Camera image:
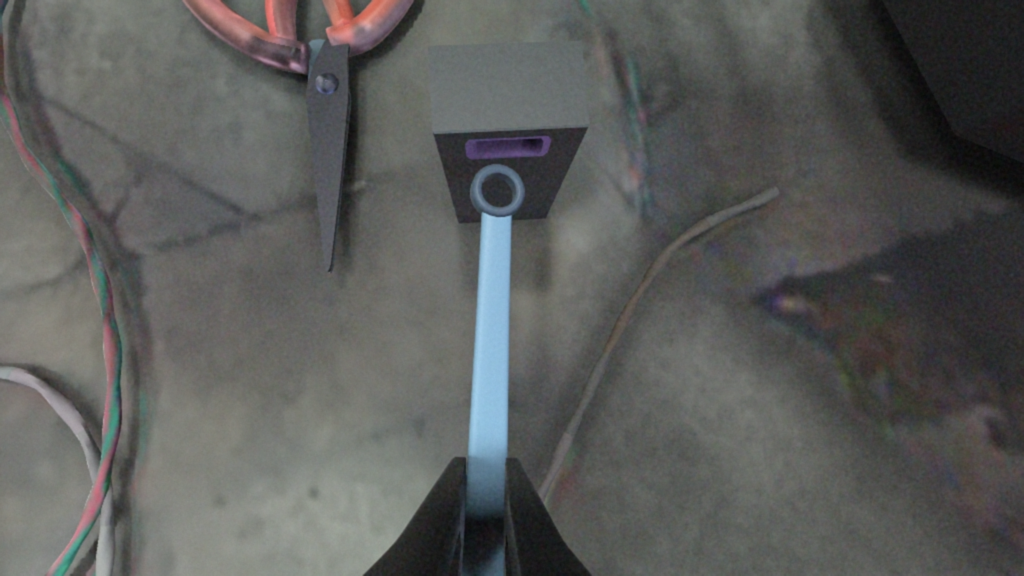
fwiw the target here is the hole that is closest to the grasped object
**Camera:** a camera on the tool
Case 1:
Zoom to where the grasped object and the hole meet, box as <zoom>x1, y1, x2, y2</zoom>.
<zoom>330, 40, 670, 380</zoom>
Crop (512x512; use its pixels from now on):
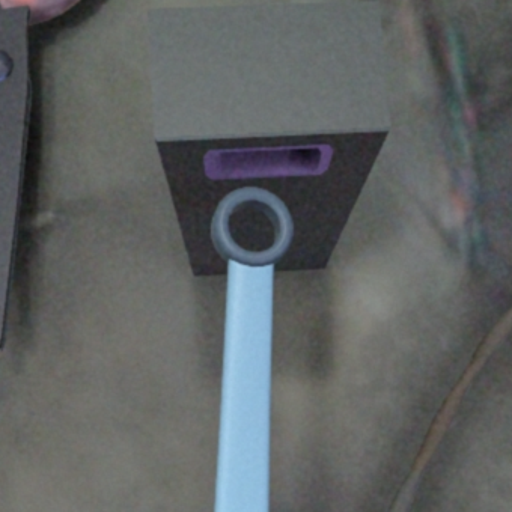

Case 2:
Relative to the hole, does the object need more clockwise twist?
No.

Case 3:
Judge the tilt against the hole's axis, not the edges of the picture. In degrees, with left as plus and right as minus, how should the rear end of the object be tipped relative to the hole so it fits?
-6°

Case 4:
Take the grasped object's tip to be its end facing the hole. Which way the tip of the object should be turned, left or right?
It should be turned to the left.

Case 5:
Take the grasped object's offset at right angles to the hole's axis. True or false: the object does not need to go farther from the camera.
False

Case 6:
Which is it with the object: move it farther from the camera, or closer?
Move it farther from the camera, 2.2 mm.

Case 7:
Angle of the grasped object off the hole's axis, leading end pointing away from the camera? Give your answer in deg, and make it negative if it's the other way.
0

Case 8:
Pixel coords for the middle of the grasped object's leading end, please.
(253, 190)

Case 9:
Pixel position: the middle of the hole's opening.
(267, 163)

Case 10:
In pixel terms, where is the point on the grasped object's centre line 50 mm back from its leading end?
(242, 485)

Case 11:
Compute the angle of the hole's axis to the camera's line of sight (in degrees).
65 deg

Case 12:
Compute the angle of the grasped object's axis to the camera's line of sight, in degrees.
68 deg

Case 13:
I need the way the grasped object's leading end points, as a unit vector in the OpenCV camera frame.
[0.03, -0.99, 0.10]

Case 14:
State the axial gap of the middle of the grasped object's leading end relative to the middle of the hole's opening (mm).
5.8 mm

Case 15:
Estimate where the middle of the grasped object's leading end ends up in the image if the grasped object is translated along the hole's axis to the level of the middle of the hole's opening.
(251, 158)

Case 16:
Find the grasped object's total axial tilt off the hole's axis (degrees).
6 deg
